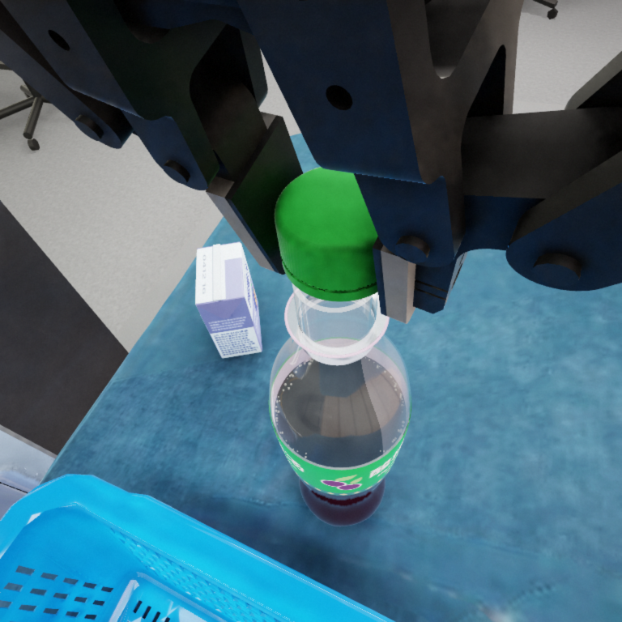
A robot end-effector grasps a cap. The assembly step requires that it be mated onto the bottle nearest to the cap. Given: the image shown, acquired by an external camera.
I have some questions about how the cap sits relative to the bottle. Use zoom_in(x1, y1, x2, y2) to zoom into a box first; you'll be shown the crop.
zoom_in(240, 190, 470, 420)
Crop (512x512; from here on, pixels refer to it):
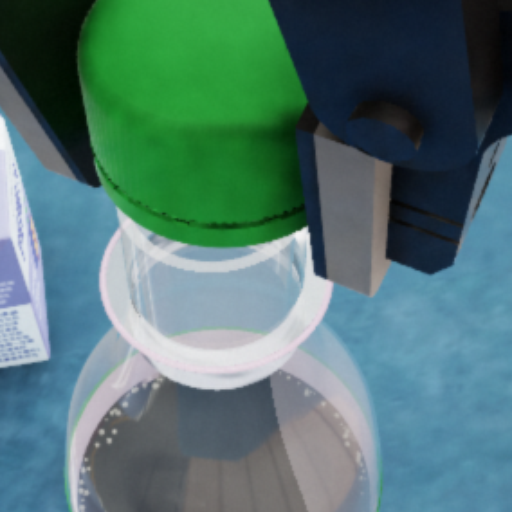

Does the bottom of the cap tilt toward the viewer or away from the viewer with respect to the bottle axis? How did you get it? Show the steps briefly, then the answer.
If it were straight, the cap would be seen about 45° from end-on
It's seen about 42° from end-on
Its back end leans 45 - 42 = 3° toward the viewer, so its bottom points away from the viewer
Final answer: Away

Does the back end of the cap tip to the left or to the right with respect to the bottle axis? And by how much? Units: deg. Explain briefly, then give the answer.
Bottom at (226,140)
10 mm back along its center line: (224,76)
If it were straight, that would be at (225,73)
The difference has a component of 1.6 px to the left
At about 9.48 px/mm, that's 1.6 / 9.48 = 0.2 mm
Its back end leans asin(0.2 / 10) = 1° that way, so its bottom points to the right
Final answer: 1° left

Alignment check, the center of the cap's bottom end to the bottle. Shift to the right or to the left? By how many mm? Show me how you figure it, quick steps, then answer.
Bottom at (226,140), bottle at (213,193)
Gap along the axis ≈ 12.3 mm
Pushed straight on, it lands at (227,209)
Its miss has a component of 13.8 px to the right
Scale that way ≈ 7.91 px/mm
Offset = 13.8 / 7.91 = 1.7 mm
Final answer: 1.7 mm left

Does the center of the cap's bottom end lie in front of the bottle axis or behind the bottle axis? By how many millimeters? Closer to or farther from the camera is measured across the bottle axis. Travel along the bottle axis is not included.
2.8 mm in front

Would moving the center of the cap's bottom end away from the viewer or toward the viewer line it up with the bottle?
Away

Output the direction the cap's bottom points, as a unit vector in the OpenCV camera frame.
[0.09, 0.56, 0.82]

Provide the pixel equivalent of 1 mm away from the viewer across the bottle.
5.9

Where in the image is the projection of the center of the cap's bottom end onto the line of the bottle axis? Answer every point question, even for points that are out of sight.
(210,124)
